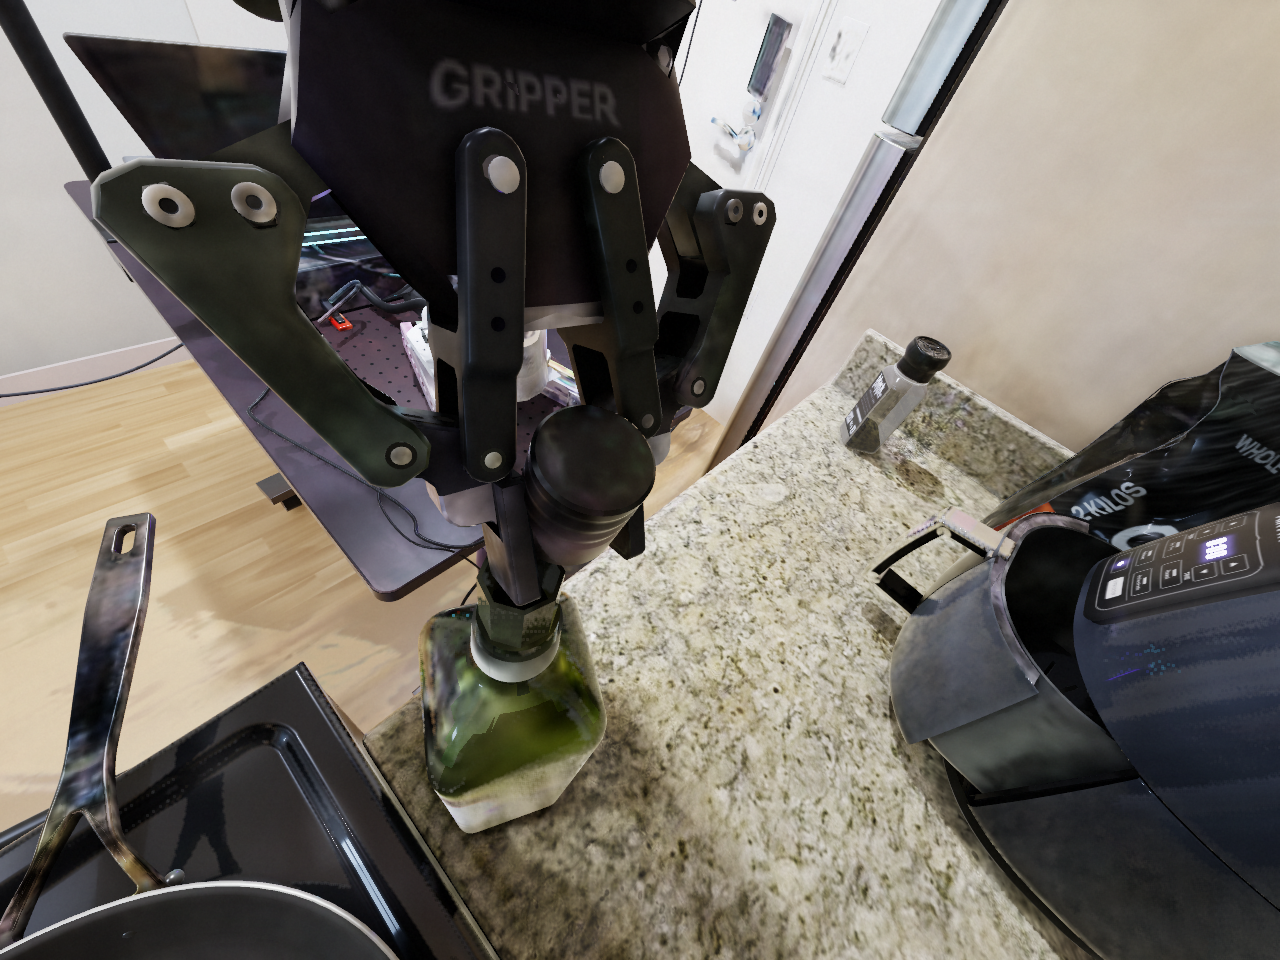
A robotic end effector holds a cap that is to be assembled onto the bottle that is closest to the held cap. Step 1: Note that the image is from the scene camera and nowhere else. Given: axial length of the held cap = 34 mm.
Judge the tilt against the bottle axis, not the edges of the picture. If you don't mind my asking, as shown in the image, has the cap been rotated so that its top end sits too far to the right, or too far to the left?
Its top end sits 7° too far to the right.
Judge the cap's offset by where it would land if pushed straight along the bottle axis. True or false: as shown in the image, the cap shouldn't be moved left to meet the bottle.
False
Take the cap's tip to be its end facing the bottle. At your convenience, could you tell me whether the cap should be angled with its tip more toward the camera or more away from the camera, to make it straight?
Toward
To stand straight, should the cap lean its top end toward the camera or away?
away
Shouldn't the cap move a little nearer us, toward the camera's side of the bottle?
Yes
